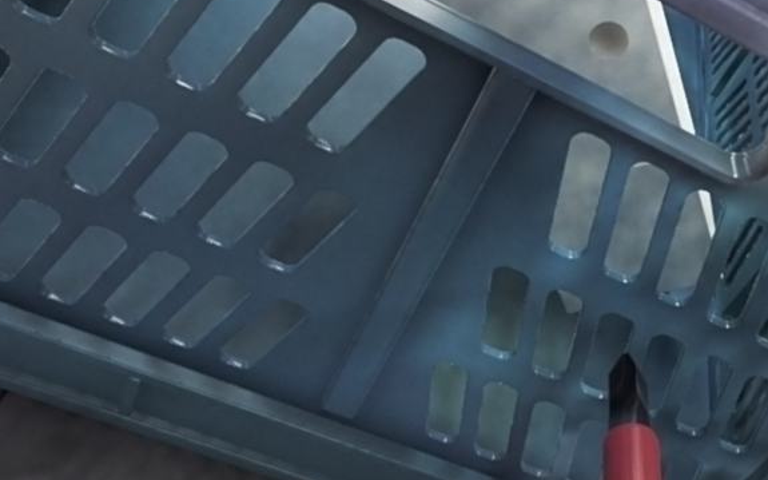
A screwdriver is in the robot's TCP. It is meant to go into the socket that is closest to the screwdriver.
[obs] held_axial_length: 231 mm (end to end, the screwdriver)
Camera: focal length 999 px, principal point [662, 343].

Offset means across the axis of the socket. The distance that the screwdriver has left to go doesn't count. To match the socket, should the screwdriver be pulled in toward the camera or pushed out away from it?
Pulled in
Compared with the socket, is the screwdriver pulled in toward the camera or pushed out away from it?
Pushed out
